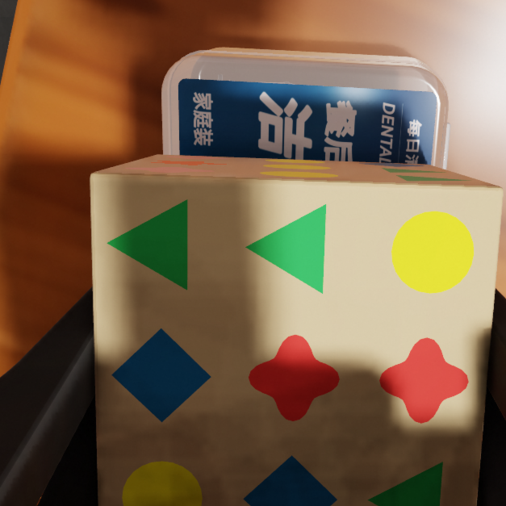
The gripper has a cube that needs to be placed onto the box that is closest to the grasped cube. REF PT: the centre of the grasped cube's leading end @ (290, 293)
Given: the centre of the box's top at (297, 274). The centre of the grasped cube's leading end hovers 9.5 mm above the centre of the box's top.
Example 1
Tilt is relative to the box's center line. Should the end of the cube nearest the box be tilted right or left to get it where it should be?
right
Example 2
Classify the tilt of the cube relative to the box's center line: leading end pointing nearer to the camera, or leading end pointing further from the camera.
further
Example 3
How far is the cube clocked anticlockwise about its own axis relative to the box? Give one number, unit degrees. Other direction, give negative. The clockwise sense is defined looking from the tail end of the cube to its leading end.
0
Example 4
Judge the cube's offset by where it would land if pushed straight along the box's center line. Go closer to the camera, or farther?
Closer.
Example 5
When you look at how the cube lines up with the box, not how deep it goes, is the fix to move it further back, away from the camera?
No
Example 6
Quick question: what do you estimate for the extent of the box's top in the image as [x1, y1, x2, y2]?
[158, 54, 452, 460]
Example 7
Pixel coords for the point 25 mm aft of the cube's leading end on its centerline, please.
(291, 324)
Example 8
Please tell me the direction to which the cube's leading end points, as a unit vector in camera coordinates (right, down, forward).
[-0.06, -0.22, 0.97]
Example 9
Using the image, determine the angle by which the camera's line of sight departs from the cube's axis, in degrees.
12
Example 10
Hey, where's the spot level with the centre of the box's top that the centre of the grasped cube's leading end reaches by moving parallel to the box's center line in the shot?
(295, 278)
